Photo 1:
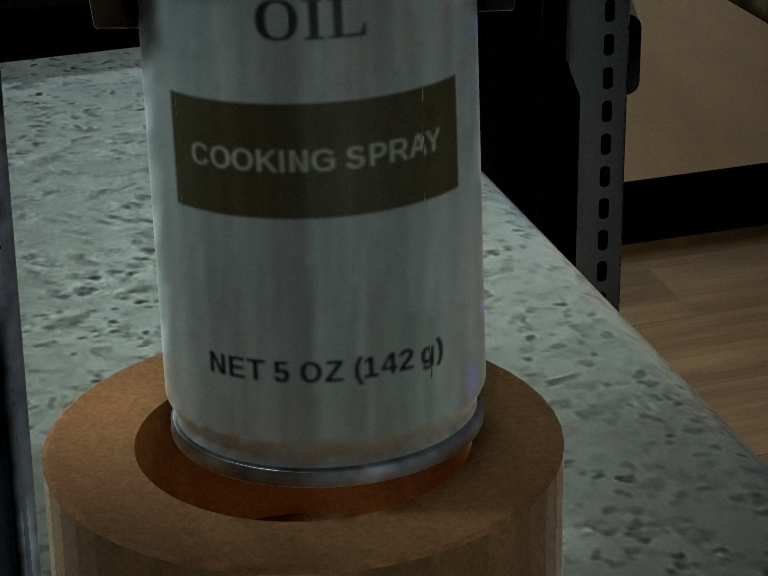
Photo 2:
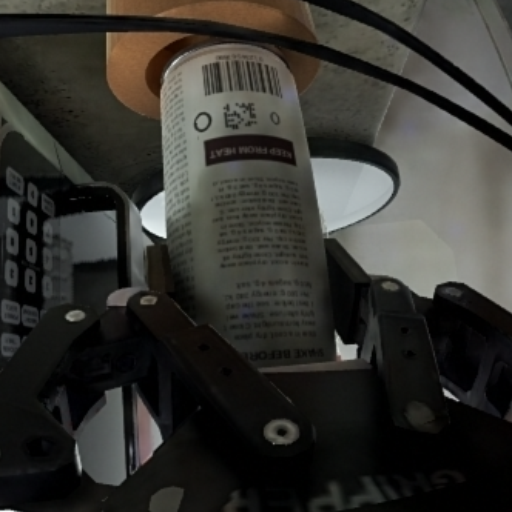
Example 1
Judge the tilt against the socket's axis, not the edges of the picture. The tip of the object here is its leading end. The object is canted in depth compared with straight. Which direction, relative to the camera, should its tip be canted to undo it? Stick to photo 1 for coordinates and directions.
Away from the camera

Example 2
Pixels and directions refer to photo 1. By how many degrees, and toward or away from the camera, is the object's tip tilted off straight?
3 degrees, toward the camera.

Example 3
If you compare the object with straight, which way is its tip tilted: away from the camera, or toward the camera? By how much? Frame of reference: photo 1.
Toward the camera, 3 degrees

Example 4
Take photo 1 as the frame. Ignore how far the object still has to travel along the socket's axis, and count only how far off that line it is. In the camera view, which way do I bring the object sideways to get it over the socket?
To the left

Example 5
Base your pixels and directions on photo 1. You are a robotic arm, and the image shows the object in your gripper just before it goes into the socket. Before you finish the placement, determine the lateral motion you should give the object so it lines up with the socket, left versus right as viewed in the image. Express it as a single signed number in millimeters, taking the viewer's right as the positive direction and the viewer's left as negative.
-4.2 mm

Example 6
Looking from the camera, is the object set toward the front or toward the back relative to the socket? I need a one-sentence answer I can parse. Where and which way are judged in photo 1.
It is set toward the back.

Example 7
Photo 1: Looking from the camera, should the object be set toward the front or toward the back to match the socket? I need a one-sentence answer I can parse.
It should be set toward the front.
